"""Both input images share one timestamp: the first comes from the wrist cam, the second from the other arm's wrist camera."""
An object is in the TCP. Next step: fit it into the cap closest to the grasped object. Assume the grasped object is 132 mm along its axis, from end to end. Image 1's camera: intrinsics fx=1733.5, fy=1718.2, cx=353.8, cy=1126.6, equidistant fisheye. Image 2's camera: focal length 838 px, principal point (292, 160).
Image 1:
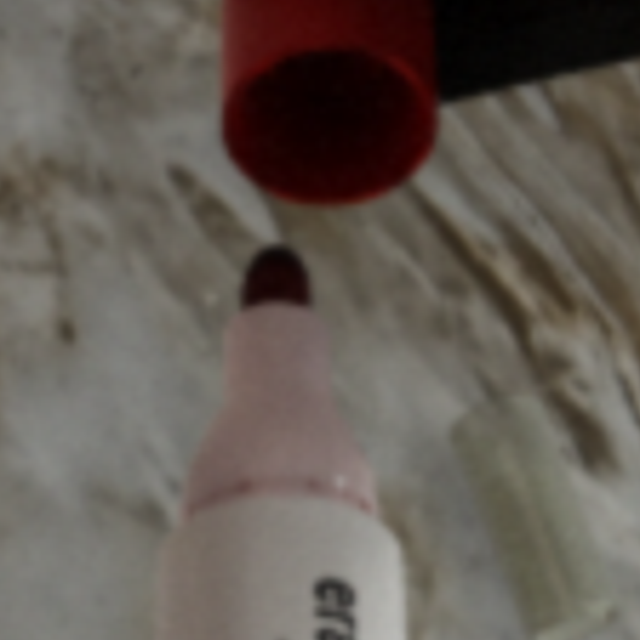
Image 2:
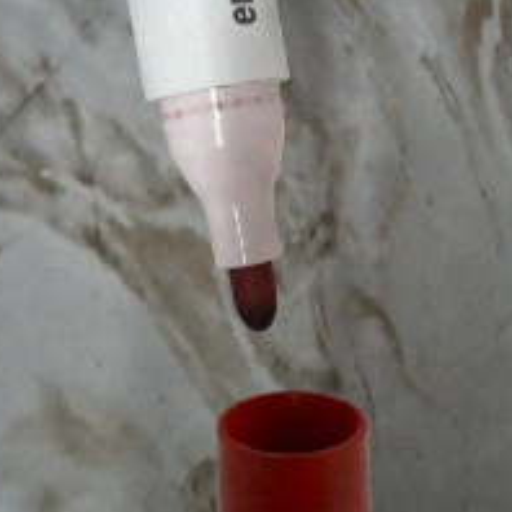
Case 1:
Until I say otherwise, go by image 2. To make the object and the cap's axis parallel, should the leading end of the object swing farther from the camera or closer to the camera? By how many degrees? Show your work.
If it were straight, the object would be seen about 70° from end-on
It's seen about 76° from end-on
Its rear end leans 76 - 70 = 6° farther from the camera, so its leading end points closer to the camera
Answer: farther, 6°

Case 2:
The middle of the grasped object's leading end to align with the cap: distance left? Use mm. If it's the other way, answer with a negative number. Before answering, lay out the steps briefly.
Leading end at (261, 331), cap at (291, 420)
Gap along the axis ≈ 7.4 mm
Pushed straight in, it lands at (262, 395)
Its miss has a component of 28.7 px left
Scale that way ≈ 9.4 px/mm
Offset = 28.7 / 9.4 = 3.1 mm
Answer: -3.1

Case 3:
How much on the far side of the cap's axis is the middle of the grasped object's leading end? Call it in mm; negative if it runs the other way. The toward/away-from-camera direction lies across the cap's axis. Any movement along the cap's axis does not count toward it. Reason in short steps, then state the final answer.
Image 2: leading end at (261, 331), cap at (291, 420)
Image 1: leading end at (276, 249), cap at (329, 127)
Let g be the gap along the axis, d the offset away from image 2's camera, and s the offset to the right in image 2
s ≈ -3.1 mm
In image 2 it looks 9.3 mm out along the axis: 0.9 g + 0.43 d + 0.01 s = 9.3
In image 1 it looks -4.2 mm across the axis (right is positive): -0.88 d - 0.47 s = -4.2
Solving: g = 7.3 mm, d = 6.4 mm
Answer: 6.4

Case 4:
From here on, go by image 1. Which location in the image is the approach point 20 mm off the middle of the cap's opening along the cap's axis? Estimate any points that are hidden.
(337, 298)

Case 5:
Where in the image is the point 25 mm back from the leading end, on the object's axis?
(279, 538)

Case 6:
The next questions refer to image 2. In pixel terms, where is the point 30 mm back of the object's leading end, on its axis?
(213, 58)

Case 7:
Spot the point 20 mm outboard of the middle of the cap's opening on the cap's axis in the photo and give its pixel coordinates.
(289, 230)

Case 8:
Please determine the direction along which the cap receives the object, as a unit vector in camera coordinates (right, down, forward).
[0.01, 0.99, 0.14]

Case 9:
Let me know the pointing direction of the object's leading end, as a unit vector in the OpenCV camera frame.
[0.17, 0.98, 0.05]

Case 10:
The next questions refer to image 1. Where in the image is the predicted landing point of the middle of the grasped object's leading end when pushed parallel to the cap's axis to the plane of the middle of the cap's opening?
(275, 189)
